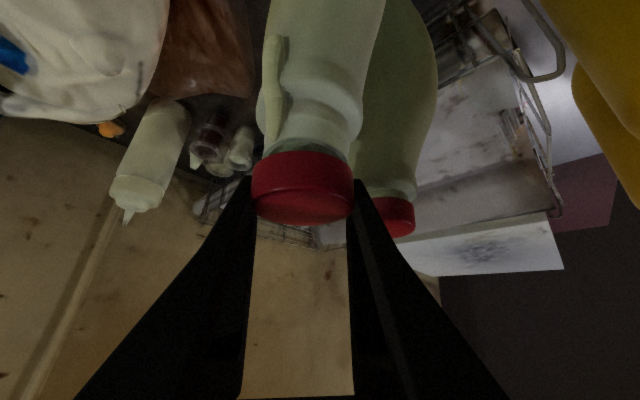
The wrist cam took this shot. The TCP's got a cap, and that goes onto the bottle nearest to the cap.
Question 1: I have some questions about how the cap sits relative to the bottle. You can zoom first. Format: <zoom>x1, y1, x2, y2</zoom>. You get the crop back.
<zoom>220, 80, 370, 230</zoom>
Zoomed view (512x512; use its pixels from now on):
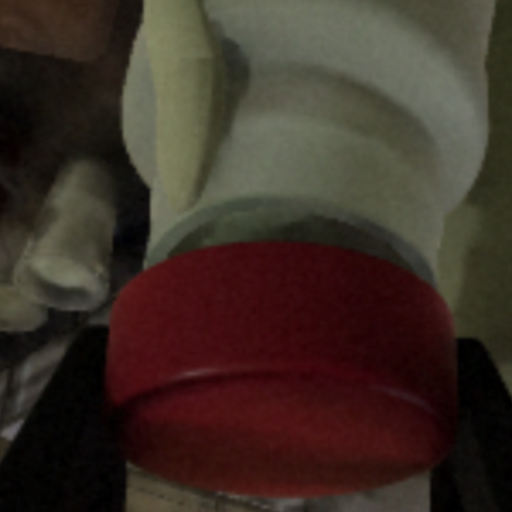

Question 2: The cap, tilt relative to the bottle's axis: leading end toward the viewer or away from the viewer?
Toward

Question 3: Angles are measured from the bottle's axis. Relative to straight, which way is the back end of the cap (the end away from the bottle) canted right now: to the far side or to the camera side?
Far side

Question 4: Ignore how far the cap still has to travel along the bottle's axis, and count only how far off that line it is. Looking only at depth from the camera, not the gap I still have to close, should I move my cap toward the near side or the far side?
Toward the near side.

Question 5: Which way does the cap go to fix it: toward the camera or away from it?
Toward the camera, 2 mm.
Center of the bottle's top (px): (286, 293)
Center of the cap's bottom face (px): (284, 337)
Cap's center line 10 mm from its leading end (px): (282, 418)
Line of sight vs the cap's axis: 62°
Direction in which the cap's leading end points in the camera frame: [0.00, -0.92, 0.39]
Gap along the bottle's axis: 0.5 cm
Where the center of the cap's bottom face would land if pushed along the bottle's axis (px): (287, 302)
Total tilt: 4°
